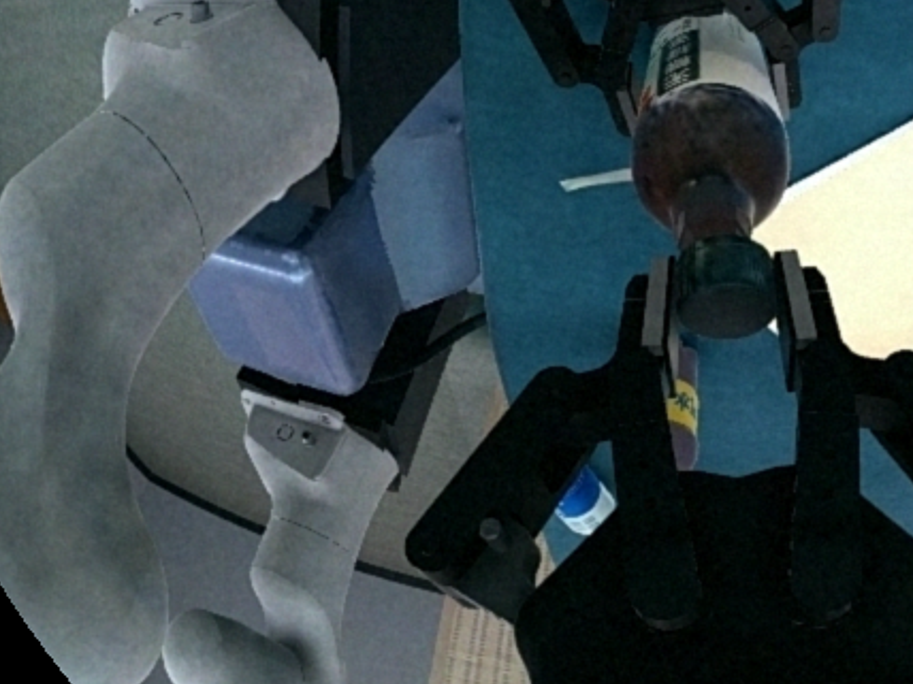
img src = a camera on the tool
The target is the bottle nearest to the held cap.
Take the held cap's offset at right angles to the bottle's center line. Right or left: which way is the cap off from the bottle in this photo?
It's off to the right.

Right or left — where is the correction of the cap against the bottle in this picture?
Left

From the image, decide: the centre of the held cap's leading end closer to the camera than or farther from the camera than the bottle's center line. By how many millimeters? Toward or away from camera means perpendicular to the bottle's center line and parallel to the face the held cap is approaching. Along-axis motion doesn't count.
Closer, 3.8 mm

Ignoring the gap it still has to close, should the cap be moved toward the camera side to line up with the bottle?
No

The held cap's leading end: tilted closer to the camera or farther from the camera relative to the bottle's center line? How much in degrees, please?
Closer, 10 degrees

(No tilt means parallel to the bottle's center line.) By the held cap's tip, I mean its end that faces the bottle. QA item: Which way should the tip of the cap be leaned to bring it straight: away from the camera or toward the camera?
The tip should be leaned 10° away from the camera.
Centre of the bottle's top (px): [713, 244]
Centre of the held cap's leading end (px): [724, 265]
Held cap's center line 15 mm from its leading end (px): [726, 305]
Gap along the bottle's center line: 15.3 mm
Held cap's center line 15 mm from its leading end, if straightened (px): [726, 299]
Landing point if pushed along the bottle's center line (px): [722, 234]
